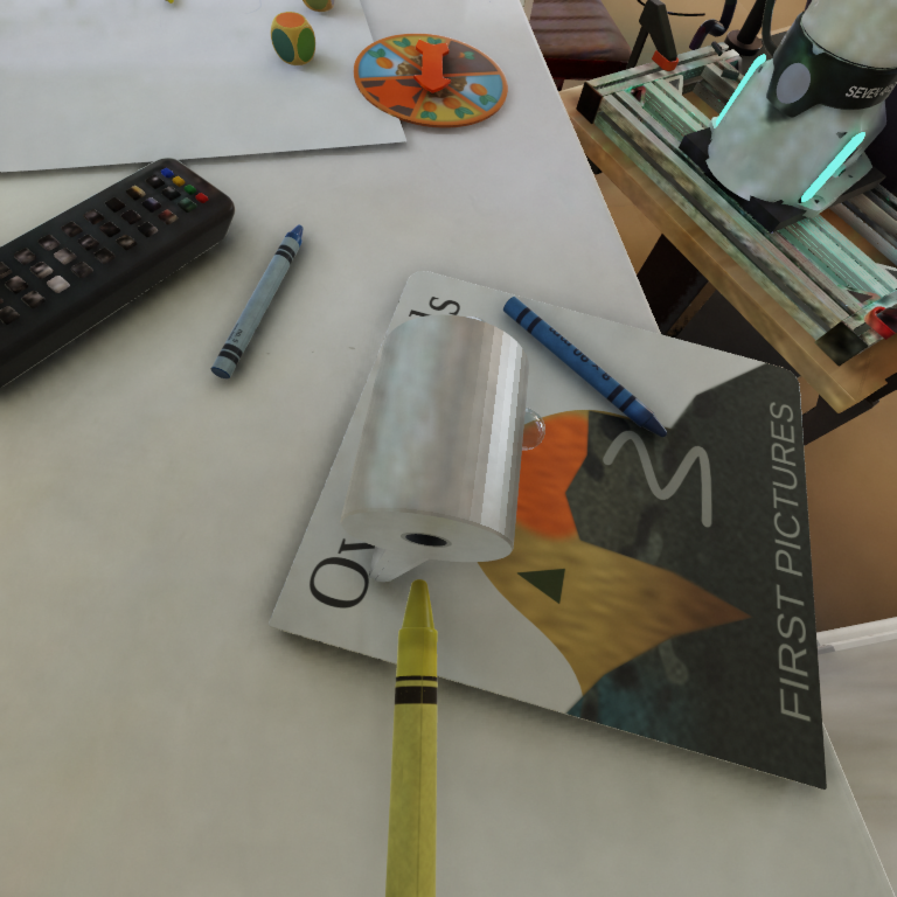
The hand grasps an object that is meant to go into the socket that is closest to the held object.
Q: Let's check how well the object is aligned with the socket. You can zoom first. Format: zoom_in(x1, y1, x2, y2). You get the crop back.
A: zoom_in(260, 490, 520, 750)
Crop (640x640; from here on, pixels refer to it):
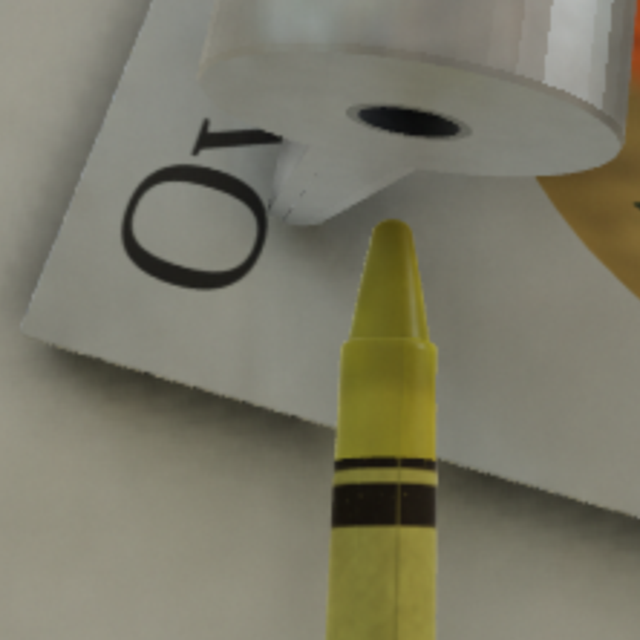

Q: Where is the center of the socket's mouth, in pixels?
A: (408, 122)

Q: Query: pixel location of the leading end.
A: (392, 219)

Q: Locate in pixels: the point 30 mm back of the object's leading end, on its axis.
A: (380, 631)

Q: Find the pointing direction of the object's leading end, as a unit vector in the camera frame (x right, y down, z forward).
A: [0.00, -0.86, 0.51]

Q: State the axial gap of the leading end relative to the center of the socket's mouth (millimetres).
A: 7.5 mm

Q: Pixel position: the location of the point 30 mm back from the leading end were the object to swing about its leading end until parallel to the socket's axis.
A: (325, 623)

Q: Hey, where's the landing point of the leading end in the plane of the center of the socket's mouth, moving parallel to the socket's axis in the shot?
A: (406, 134)

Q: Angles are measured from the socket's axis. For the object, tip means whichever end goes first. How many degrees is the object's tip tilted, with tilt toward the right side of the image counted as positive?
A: -7.8°

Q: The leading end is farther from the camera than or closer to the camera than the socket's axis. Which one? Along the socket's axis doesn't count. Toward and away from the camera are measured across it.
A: farther

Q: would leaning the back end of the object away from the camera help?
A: yes

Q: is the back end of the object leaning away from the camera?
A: no
